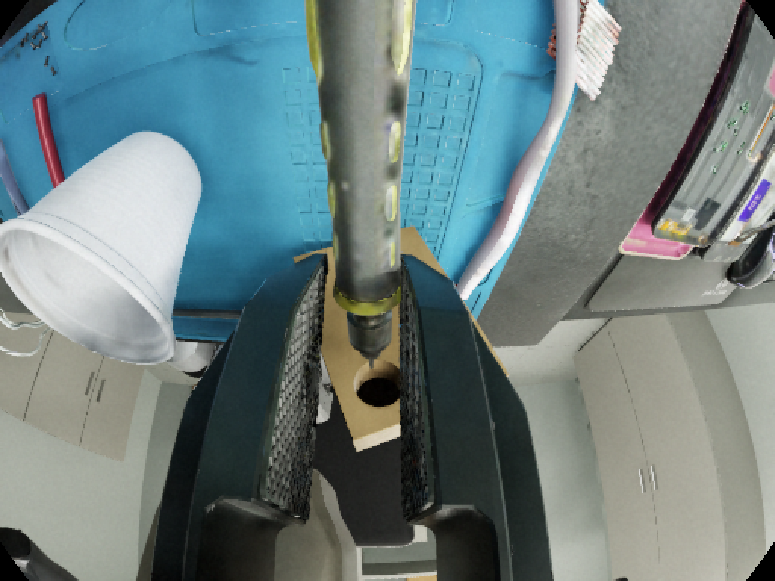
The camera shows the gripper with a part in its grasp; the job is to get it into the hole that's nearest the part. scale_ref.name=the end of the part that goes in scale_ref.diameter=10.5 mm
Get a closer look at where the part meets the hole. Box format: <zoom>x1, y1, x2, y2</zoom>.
<zoom>280, 250, 480, 450</zoom>
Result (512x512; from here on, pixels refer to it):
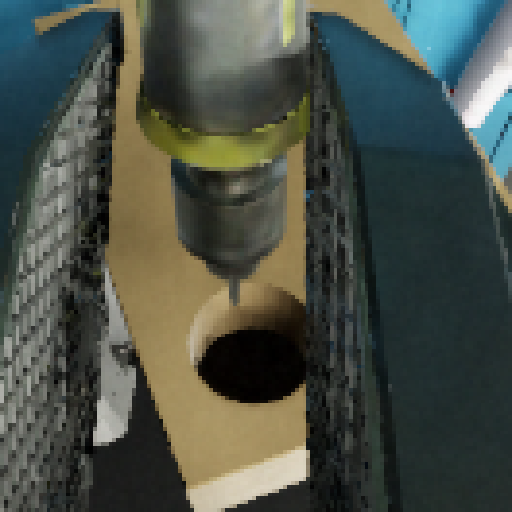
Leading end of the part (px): [234, 303]
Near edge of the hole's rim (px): [254, 404]
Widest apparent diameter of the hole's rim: 131 px
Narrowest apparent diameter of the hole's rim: 120 px
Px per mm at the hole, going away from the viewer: 7.8
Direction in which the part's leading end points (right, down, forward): [-0.01, 0.77, 0.64]
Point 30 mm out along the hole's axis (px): [259, 219]
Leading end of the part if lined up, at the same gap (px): [255, 308]
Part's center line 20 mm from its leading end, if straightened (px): [233, 212]
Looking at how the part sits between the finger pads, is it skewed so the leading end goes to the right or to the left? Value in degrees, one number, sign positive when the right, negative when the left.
+3
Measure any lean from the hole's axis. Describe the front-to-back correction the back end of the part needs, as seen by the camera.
Leaning toward the camera
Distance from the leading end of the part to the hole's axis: 2.3 mm
